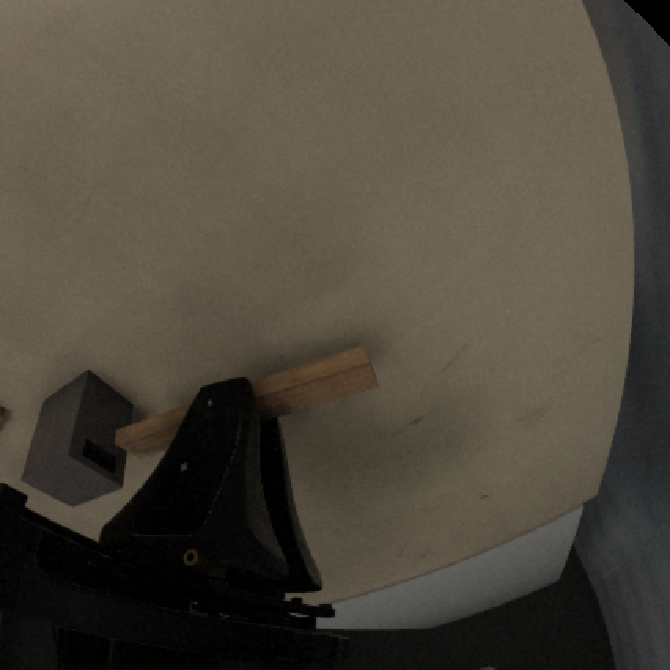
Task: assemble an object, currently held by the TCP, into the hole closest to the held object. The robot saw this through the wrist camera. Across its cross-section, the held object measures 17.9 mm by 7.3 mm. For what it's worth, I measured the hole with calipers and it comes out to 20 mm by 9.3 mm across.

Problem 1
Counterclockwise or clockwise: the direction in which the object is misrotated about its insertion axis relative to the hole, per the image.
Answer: counterclockwise
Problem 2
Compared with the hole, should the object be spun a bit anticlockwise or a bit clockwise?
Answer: clockwise
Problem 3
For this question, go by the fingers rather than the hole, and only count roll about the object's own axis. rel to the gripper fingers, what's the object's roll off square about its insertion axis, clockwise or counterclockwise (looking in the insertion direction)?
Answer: counterclockwise
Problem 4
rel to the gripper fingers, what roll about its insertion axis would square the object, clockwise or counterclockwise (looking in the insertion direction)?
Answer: clockwise
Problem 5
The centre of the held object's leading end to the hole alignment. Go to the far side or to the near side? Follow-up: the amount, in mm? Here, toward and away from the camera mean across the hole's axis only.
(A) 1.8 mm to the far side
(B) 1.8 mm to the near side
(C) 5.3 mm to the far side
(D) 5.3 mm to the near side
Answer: D
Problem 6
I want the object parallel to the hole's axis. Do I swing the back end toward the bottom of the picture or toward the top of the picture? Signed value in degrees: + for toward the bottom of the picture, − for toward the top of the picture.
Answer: -6
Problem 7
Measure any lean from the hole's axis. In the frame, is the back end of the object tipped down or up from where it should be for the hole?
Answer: down
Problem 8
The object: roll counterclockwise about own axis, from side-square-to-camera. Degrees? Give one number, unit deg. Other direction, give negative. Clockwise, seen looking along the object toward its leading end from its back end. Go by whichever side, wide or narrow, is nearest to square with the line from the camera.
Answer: -34
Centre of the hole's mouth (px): x=100, y=456
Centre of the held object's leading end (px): x=128, y=444
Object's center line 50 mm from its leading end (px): x=225, y=413
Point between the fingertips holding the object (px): x=243, y=401
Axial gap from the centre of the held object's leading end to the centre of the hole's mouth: 14.1 mm
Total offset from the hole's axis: 5.4 mm
